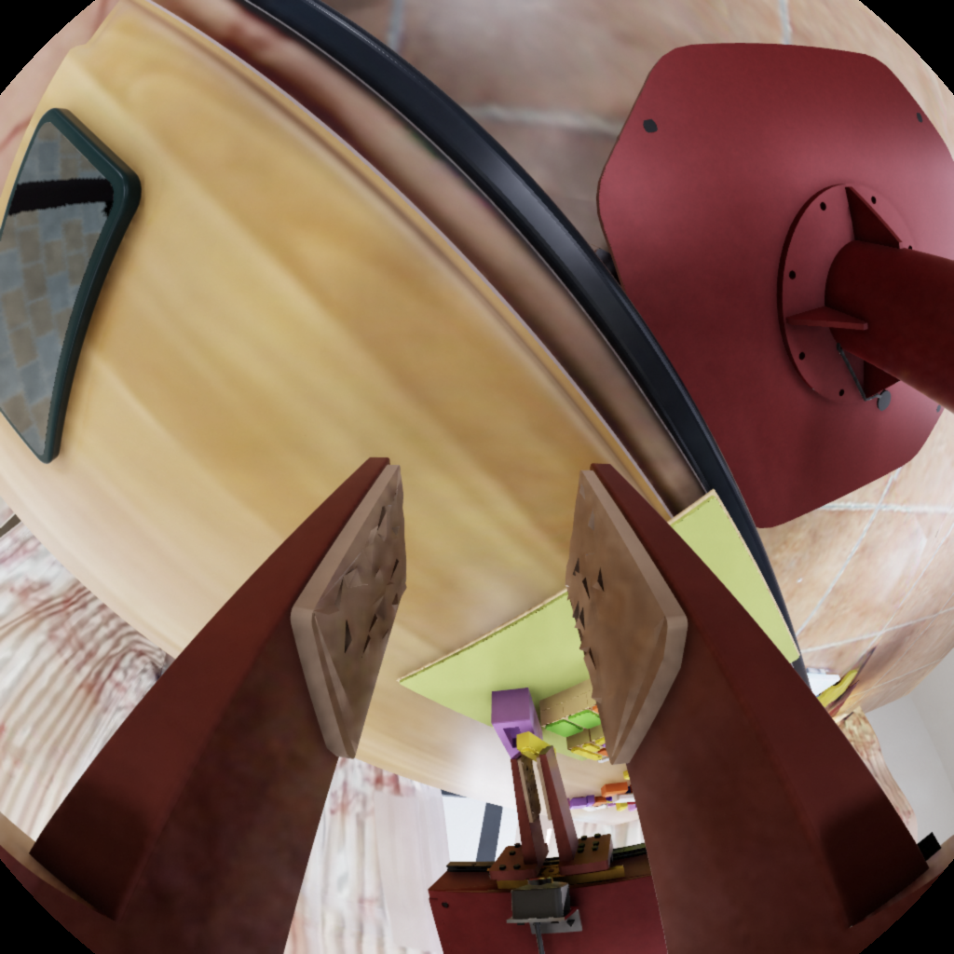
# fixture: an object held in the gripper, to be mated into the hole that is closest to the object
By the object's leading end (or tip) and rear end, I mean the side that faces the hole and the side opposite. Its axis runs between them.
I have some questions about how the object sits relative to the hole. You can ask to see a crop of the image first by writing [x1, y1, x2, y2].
[470, 680, 590, 800]
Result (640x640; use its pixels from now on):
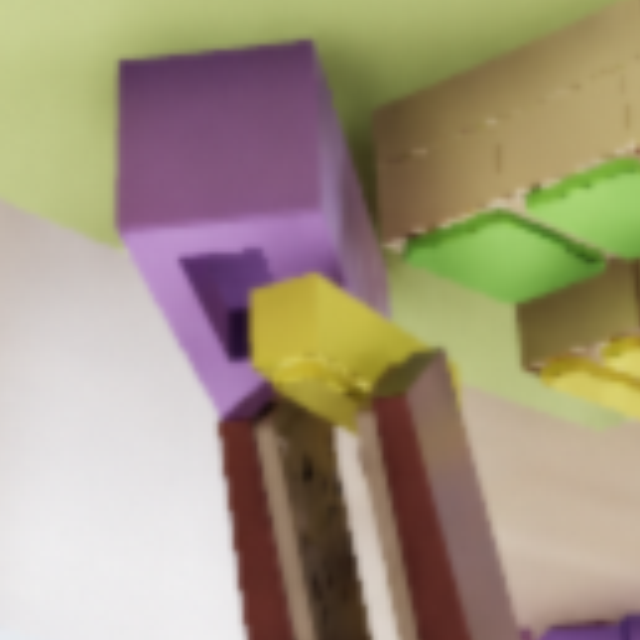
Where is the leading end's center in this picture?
x=358, y=330
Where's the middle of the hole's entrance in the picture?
x=244, y=308
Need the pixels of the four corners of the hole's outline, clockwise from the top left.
x=176, y=256, x=260, y=248, x=306, y=354, x=229, y=361
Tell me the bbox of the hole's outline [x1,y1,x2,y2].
[176, 248, 306, 361]
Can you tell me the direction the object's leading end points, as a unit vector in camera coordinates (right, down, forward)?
[0.05, -0.49, 0.87]
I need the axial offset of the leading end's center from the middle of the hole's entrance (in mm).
3.6 mm
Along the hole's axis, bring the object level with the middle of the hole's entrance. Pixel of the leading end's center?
x=357, y=301
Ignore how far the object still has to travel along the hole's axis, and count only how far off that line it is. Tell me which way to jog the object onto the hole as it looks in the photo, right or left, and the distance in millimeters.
Left, 12.3 millimeters
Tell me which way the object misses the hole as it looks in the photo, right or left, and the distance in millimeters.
Right, 12.3 millimeters
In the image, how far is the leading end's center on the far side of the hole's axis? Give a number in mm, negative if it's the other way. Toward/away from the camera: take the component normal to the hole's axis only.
-0.2
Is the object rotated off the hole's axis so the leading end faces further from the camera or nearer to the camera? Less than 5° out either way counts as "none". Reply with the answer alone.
none
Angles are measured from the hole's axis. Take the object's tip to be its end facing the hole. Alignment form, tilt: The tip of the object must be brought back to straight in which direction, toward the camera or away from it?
The tip must be brought back 2.9° toward the camera.
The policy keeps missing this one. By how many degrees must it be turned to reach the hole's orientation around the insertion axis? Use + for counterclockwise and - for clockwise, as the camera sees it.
-22.2°
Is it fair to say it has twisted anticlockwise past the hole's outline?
Yes
